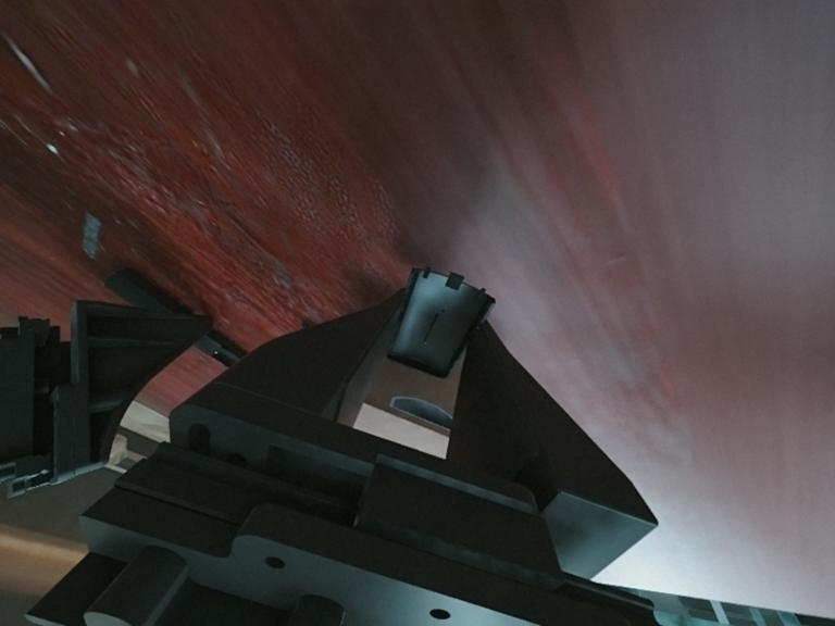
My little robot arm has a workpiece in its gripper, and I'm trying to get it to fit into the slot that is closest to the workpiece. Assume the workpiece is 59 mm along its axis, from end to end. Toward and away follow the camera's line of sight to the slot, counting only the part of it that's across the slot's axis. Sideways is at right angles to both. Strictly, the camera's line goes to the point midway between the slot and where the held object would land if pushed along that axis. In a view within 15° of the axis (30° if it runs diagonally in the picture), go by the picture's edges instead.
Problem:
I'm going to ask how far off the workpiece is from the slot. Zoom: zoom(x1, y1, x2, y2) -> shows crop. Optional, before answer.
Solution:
zoom(280, 190, 540, 450)
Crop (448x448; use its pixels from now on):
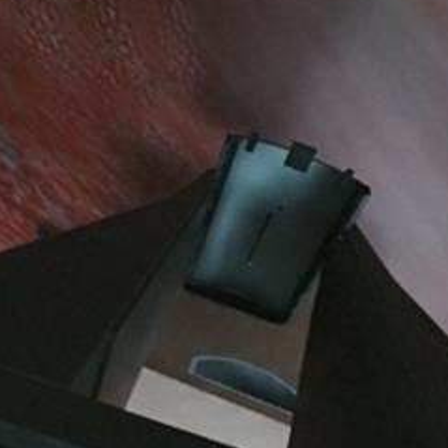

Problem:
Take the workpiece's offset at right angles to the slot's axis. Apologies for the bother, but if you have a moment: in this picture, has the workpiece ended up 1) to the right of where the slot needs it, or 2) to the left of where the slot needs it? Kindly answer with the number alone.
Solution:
2

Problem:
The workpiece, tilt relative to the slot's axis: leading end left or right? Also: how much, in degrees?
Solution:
Right, 4°

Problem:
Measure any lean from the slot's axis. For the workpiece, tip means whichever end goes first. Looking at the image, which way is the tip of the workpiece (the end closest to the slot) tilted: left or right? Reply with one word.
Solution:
right

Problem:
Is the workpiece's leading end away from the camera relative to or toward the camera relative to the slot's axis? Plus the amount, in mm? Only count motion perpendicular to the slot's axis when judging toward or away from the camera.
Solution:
Away, 3.2 mm

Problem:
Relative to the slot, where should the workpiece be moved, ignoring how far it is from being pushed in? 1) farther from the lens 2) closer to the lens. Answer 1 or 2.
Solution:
2

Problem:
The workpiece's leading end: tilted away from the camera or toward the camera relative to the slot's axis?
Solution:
Toward

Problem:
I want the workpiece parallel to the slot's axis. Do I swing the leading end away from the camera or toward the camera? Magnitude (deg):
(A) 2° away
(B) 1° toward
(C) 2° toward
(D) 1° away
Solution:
A

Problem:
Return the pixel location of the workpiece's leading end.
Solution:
(233, 302)

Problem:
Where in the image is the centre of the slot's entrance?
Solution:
(251, 380)

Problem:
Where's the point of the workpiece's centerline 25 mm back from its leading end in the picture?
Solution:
(258, 248)

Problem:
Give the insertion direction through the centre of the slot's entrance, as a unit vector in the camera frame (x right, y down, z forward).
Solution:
[-0.32, 0.68, 0.66]

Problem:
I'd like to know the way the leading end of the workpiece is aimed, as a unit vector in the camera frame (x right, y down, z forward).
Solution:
[-0.28, 0.73, 0.63]

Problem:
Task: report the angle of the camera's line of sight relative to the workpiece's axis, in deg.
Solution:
41°

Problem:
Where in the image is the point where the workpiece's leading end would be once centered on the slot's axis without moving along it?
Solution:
(279, 345)

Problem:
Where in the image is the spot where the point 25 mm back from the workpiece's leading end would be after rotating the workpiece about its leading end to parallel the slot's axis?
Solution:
(262, 253)

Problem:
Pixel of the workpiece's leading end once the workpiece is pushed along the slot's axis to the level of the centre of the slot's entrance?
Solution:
(211, 340)
